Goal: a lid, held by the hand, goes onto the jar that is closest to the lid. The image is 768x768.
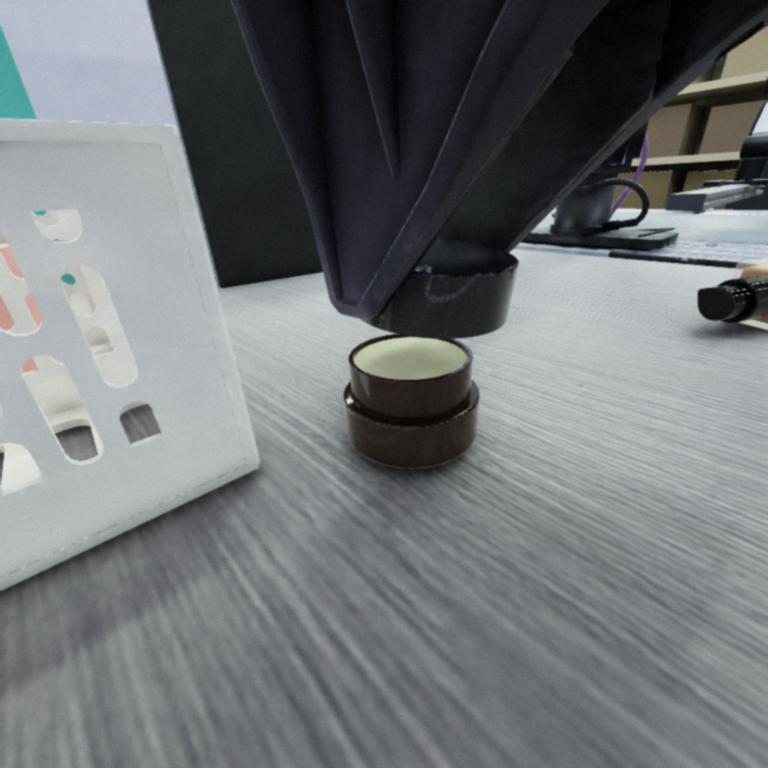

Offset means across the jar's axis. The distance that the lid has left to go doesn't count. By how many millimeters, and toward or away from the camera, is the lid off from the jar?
4.1 mm toward the camera.
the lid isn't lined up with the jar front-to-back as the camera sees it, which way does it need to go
back, away from the camera
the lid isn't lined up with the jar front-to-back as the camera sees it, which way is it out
forward, toward the camera
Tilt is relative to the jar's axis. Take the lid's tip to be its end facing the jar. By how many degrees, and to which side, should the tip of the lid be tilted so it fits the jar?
5° to the right
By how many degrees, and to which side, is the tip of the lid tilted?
5° to the left
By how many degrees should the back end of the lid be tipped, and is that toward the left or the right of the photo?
5°, toward the left.
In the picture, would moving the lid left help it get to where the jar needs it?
Yes
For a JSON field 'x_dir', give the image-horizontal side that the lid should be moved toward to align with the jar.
left
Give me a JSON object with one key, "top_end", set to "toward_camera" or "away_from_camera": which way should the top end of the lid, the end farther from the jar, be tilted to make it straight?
{"top_end": "away_from_camera"}
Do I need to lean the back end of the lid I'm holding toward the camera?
No.
